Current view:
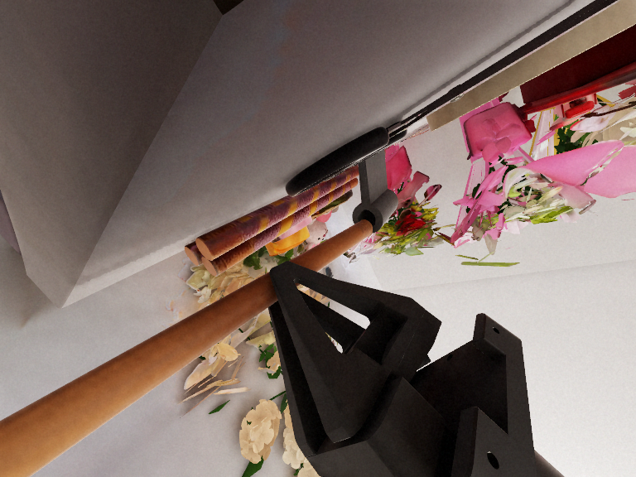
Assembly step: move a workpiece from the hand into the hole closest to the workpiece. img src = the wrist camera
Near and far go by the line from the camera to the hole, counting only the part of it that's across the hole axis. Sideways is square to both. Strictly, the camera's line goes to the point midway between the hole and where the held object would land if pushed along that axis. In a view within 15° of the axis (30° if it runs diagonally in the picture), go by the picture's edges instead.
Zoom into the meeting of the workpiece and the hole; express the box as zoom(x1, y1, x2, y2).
zoom(300, 190, 400, 290)
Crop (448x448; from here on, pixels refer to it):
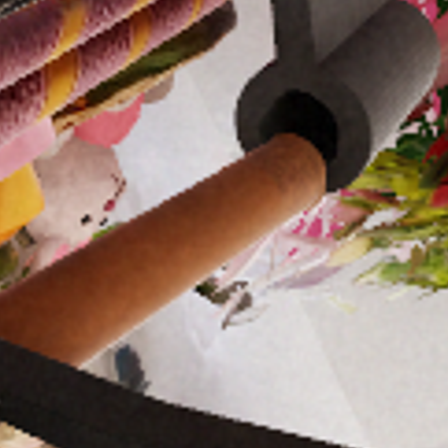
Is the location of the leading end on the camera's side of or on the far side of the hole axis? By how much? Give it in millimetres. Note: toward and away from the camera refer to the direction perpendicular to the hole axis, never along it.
Far side, 4.2 mm
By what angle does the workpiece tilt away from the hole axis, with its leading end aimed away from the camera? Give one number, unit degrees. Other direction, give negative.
4
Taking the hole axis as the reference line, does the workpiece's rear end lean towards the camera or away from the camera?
Towards
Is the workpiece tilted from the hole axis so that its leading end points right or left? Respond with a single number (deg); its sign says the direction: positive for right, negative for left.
8
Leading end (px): (292, 172)
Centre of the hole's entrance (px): (299, 131)
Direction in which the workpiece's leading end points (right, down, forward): [0.62, -0.32, 0.71]
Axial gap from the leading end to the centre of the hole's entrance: 8.7 mm
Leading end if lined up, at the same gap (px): (285, 146)
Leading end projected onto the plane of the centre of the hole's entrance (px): (306, 157)
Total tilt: 9°
